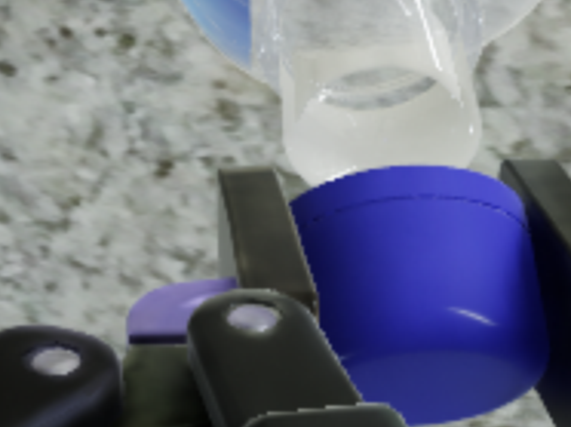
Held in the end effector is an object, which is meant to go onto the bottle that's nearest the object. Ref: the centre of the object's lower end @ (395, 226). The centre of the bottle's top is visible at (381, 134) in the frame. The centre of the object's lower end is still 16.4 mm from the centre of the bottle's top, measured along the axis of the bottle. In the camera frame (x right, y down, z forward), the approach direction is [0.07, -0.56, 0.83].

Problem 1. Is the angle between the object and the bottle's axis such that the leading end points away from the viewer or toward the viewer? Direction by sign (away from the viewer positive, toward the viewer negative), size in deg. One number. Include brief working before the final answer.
If it were straight, the object would be seen about 45° from end-on
It's seen about 63° from end-on
Its tail end leans 63 - 45 = 18° away from the viewer, so its leading end points toward the viewer
Answer: -18

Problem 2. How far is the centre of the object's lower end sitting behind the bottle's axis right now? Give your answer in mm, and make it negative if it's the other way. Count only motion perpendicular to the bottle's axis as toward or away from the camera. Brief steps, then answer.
Leading end at (395, 226), bottle at (381, 134)
Gap along the axis ≈ 16.4 mm
Pushed straight on, it lands at (381, 136)
Its miss has a component of 1.6 px away from the viewer
Scale that way ≈ 5.9 px/mm
Offset = 1.6 / 5.9 = 0.3 mm
Answer: 0.3

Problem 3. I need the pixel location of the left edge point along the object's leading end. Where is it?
(270, 241)

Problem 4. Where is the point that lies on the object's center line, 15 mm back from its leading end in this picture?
(414, 347)

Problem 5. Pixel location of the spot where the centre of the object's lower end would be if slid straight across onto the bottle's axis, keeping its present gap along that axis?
(394, 225)

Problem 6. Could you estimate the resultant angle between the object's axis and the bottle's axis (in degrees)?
18°
